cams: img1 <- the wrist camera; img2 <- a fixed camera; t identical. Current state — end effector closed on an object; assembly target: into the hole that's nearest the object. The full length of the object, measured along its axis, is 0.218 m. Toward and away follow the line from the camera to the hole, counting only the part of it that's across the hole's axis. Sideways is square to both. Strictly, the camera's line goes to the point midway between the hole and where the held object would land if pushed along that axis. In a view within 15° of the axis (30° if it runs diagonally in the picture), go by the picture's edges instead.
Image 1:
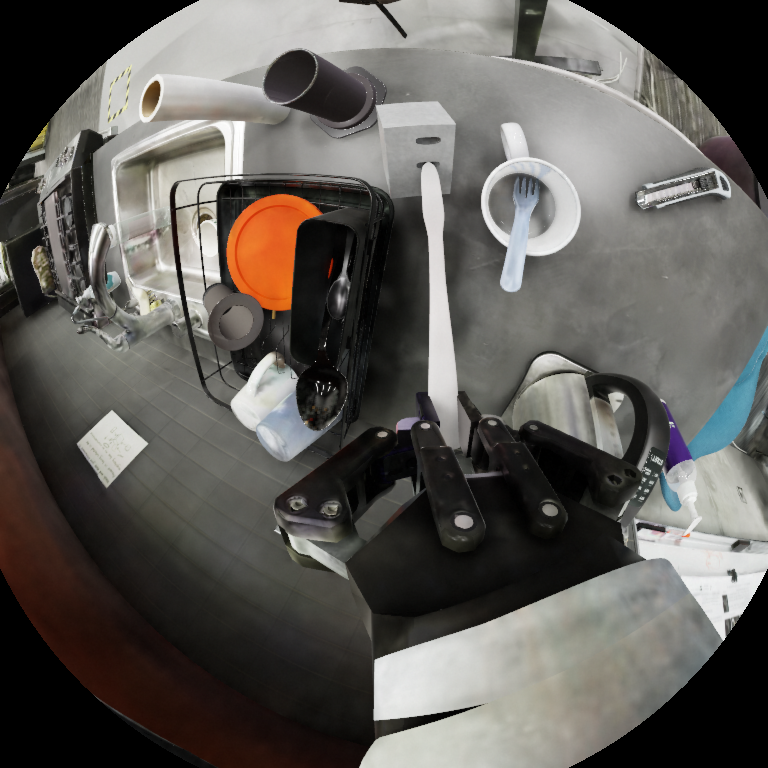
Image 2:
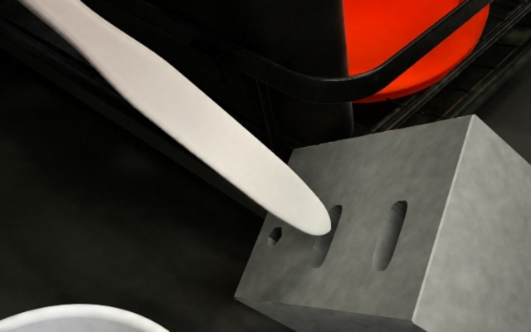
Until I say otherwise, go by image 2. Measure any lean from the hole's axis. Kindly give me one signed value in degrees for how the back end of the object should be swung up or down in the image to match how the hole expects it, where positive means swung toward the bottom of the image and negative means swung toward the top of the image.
+5.1°
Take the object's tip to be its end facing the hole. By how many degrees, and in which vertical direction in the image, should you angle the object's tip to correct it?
5.1° up
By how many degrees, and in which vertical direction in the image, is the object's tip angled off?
5.1° down
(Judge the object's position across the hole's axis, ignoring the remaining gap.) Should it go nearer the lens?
No
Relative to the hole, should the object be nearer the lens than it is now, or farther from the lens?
Farther
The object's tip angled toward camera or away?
toward
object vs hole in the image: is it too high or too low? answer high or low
high
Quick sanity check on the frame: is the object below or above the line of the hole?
Above
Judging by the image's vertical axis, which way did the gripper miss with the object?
Up
